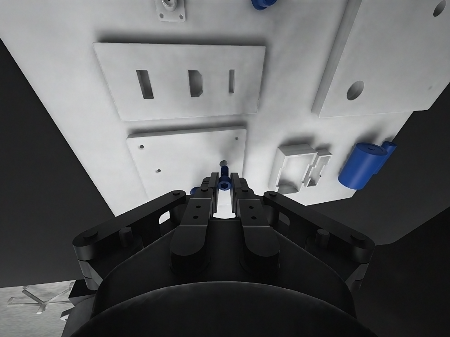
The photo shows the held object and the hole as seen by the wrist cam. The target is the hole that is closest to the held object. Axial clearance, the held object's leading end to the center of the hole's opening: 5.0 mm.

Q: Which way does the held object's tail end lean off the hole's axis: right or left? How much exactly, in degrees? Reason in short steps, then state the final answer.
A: Leading end at (224, 168)
20 mm back along its center line: (224, 180)
If it were straight, that would be at (229, 180)
The difference has a component of 4.2 px left
At about 1.0 px/mm, that's 4.2 / 1.0 = 4.2 mm
Its tail end leans asin(4.2 / 20) = 12° that way, so its leading end points right
Answer: Left, 12°

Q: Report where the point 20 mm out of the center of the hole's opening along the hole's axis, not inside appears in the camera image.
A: (227, 175)

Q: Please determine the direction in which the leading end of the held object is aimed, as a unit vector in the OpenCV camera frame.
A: [0.00, -0.60, 0.80]

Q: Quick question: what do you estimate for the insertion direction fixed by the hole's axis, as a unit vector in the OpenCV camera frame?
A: [-0.22, -0.60, 0.77]

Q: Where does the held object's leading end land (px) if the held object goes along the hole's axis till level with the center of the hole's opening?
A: (223, 165)
